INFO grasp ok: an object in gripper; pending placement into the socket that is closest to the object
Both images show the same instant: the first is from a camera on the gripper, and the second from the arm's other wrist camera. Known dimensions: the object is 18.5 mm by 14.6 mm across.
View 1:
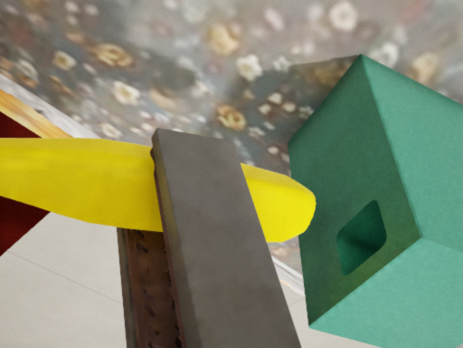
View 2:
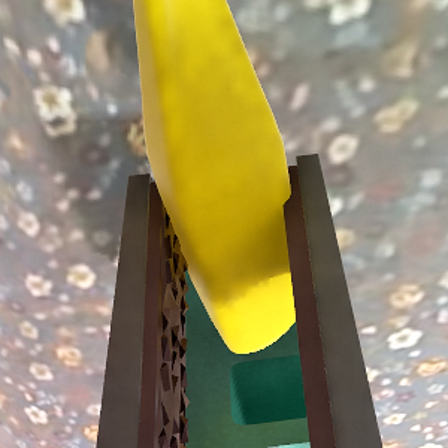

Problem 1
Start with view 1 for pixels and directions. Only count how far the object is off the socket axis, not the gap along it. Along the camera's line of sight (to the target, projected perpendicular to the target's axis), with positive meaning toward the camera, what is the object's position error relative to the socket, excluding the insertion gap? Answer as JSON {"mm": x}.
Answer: {"mm": -3.5}
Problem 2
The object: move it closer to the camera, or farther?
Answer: Closer
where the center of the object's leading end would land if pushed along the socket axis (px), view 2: (267, 374)
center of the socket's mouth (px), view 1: (359, 237)
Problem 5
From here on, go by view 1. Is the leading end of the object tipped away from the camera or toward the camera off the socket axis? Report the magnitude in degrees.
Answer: away, 9 deg
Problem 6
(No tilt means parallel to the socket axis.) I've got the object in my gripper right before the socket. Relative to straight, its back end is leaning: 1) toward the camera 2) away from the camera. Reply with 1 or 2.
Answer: 1
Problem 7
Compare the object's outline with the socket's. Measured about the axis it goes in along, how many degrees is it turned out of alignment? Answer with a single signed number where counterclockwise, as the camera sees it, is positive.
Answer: +25 degrees
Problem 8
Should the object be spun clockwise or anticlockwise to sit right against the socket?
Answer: clockwise
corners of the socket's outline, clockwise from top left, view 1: (335, 234), (376, 195), (388, 241), (343, 279)
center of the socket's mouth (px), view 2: (273, 388)
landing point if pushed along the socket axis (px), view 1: (354, 229)
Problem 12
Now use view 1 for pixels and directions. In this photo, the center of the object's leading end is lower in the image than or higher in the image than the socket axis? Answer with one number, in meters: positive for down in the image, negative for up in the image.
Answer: -0.0018
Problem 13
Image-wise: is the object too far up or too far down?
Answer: Too far up
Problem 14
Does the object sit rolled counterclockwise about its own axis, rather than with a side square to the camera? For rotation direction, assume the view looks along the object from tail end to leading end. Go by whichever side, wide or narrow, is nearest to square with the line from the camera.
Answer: no
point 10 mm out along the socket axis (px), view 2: (268, 363)
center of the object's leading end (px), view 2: (257, 326)
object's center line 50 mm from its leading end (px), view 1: (135, 185)
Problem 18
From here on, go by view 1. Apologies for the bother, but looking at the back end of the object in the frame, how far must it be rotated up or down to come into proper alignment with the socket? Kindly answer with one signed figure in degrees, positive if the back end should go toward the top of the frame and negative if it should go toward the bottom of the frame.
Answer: +9°
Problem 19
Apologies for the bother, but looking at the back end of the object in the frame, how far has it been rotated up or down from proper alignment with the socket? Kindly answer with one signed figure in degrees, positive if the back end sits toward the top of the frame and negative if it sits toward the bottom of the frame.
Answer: -9°
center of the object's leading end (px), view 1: (302, 211)
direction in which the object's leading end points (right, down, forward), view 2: [0.13, 0.62, 0.78]
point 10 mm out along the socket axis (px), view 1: (331, 228)
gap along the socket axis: 0.0186 m
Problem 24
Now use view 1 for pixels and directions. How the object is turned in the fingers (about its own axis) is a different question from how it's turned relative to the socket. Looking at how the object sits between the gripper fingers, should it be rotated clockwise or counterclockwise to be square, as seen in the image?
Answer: Clockwise
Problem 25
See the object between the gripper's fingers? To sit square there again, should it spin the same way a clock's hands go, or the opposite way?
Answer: It should spin the same way as a clock's hands, by 27°.
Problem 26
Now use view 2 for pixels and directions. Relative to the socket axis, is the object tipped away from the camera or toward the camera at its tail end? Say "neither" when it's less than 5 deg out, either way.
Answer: toward
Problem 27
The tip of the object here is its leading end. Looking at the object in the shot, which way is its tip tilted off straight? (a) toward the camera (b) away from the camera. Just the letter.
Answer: b
